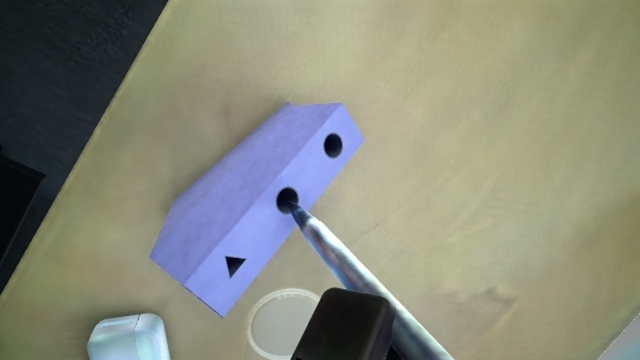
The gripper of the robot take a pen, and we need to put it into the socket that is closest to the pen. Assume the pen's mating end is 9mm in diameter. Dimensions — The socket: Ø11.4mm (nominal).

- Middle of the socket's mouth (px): (287, 200)
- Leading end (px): (287, 201)
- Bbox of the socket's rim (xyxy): [276, 187, 297, 212]
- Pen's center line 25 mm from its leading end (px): (308, 225)
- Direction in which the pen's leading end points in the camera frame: [-0.39, -0.32, 0.86]
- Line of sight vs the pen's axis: 29.4 degrees
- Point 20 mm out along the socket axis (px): (315, 207)
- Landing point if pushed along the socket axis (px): (286, 200)
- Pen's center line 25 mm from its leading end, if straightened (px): (324, 210)
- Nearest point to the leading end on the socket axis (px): (288, 200)
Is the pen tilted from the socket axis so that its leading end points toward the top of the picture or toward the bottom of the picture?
Up
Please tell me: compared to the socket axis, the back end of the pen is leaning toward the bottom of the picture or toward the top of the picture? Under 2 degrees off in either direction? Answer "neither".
Down
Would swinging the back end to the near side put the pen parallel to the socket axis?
No
